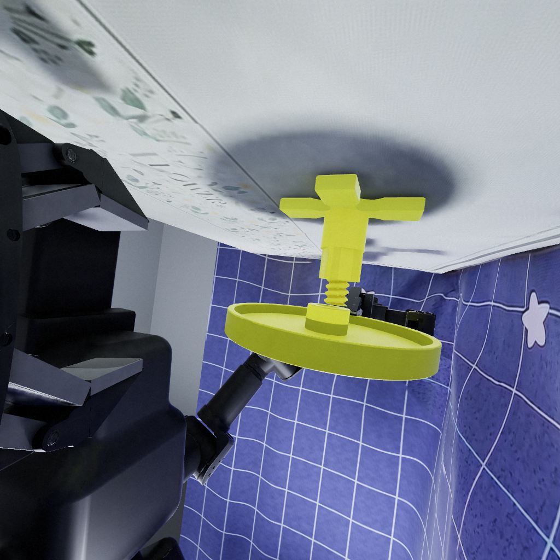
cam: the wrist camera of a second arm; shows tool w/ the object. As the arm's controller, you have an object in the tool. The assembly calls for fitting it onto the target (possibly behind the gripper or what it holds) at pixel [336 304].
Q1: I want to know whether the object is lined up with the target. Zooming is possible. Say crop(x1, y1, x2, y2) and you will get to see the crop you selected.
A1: crop(290, 260, 390, 360)
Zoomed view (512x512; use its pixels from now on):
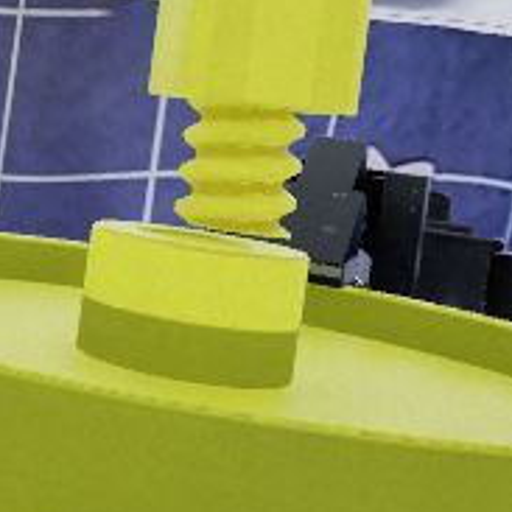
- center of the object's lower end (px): [199, 237]
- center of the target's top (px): [236, 229]
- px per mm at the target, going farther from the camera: 0.3
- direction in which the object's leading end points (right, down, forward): [0.14, -0.99, 0.00]
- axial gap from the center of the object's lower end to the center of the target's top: 3 mm
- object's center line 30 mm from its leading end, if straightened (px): [180, 392]
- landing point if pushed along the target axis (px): [201, 223]
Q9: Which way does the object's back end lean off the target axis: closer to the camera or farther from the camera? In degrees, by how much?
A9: 0 degrees
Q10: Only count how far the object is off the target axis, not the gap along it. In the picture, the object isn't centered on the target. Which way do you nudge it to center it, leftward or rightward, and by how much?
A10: Rightward, 7 mm
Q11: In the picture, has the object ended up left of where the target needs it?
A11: Yes
